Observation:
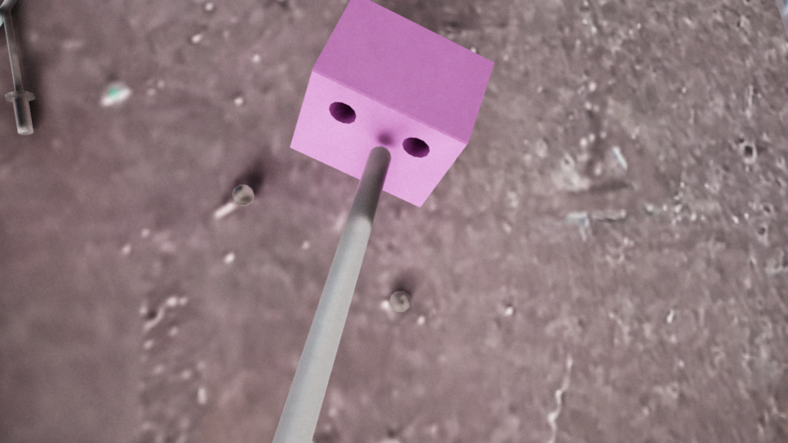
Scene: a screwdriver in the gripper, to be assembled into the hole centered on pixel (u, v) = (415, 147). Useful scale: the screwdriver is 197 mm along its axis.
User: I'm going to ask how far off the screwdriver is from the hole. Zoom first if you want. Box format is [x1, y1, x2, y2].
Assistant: [320, 90, 510, 280]
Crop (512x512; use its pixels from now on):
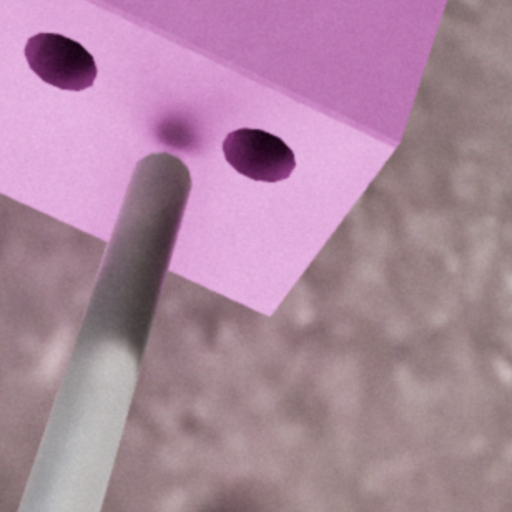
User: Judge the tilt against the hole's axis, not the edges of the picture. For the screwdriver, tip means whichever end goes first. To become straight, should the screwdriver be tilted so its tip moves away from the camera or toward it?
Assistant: It should be tilted so its tip moves toward the camera.
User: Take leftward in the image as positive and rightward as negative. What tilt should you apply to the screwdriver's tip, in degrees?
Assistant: -4°
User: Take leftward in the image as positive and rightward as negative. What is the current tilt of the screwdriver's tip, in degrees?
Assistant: 4°
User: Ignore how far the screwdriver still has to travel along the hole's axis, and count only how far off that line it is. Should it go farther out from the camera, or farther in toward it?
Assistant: Farther in toward the camera, 2.2 mm.
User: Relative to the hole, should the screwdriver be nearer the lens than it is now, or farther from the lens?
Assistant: Nearer
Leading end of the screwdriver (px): (165, 167)
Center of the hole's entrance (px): (258, 155)
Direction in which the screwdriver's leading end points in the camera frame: [0.18, -0.72, 0.67]
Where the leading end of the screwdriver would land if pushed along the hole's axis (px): (177, 139)
